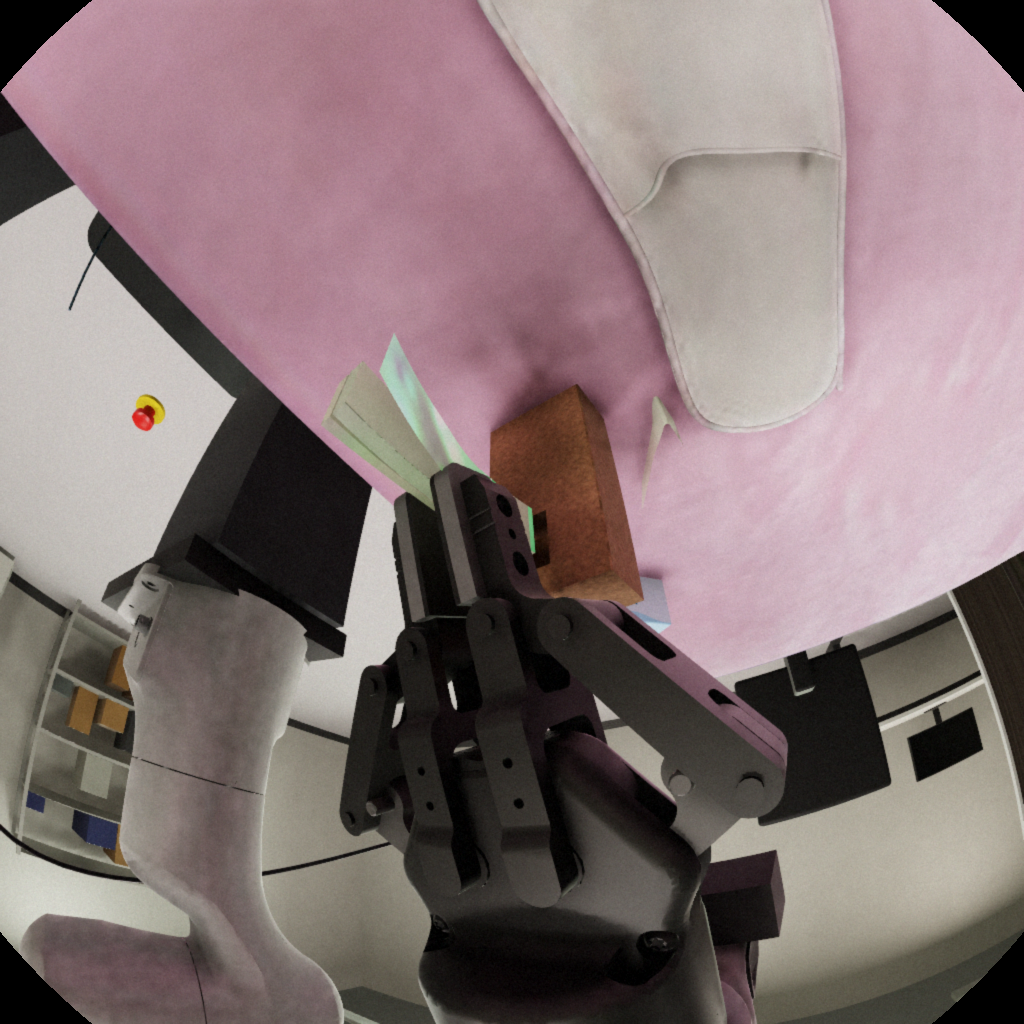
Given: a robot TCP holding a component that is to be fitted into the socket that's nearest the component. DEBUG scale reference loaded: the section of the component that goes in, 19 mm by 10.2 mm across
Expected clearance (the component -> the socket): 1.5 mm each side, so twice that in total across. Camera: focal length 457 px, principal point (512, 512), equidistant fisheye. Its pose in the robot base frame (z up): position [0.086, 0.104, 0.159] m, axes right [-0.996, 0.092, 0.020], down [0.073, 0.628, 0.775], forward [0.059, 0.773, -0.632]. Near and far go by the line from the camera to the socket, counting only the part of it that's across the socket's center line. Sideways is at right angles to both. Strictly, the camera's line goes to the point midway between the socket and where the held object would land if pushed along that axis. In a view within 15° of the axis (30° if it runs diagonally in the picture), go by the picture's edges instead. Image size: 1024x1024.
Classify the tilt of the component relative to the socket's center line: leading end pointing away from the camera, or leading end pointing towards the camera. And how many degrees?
1° towards
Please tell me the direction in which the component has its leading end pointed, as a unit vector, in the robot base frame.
[-0.53, 0.85, 0.02]
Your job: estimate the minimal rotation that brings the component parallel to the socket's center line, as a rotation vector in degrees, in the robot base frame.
[-1, 0, -1]
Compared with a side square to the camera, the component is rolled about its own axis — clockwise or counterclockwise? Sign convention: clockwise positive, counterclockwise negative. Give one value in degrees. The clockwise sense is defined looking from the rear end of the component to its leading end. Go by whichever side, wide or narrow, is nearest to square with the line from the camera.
36
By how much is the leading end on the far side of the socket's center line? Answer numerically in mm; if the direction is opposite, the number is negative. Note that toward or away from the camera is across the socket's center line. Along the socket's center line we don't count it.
3
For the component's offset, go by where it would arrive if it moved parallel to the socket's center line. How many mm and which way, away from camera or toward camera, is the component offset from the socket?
3 mm away from the camera.
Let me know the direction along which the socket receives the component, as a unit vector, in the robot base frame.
[-0.52, 0.86, 0.00]
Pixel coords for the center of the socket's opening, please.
(531, 542)
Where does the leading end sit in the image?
(522, 535)
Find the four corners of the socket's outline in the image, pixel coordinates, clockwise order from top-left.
(514, 524), (545, 509), (550, 563), (516, 576)
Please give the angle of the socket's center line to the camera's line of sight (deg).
46
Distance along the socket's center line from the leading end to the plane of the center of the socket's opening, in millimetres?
3 mm
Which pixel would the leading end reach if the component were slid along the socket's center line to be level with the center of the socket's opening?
(526, 539)
